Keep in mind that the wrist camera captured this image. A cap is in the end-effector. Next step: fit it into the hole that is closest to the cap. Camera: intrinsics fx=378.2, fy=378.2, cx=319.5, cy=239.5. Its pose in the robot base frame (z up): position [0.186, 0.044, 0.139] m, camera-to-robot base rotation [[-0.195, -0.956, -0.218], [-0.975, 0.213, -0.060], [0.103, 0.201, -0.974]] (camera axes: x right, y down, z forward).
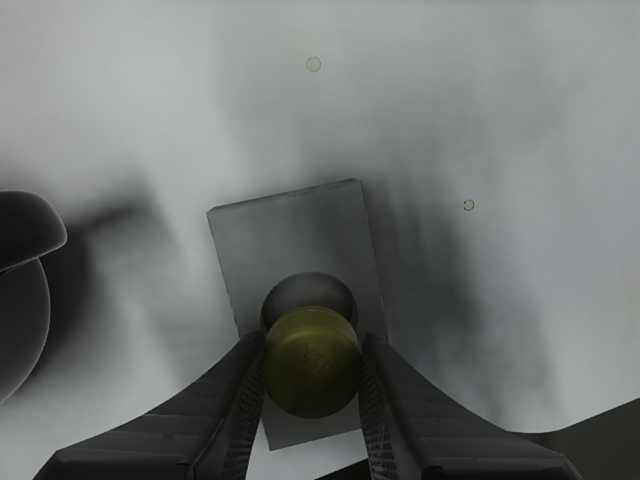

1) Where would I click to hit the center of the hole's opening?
(309, 318)
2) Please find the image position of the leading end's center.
(311, 349)
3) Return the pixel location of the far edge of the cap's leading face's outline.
(319, 391)
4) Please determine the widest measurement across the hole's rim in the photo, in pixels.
98 px
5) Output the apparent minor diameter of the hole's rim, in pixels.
91 px
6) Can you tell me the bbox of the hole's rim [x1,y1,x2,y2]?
[260, 271, 358, 363]
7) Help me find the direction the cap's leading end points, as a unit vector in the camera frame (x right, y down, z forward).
[-0.04, -0.18, 0.98]
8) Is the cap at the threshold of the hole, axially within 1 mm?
no
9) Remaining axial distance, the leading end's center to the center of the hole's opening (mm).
6.7 mm
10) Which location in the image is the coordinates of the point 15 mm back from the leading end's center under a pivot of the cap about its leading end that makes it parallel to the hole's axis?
(315, 373)
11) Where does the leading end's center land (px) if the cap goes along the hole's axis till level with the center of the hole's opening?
(310, 340)
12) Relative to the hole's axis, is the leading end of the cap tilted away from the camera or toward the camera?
away
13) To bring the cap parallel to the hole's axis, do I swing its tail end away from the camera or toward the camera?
away
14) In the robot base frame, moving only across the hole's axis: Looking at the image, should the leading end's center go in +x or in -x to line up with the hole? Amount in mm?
+x, 7.9 mm
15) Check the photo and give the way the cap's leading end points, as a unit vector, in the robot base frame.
[-0.04, -0.06, -1.00]
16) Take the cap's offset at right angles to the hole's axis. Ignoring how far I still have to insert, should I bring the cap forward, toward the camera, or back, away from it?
I should bring it forward.
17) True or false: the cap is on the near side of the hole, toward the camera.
False
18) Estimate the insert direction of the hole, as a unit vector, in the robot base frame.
[0.00, 0.00, -1.00]
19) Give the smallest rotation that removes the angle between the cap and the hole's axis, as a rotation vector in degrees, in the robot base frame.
[3, -2, 0]
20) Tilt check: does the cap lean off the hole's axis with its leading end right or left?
right
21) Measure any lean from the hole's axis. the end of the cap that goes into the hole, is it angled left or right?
right
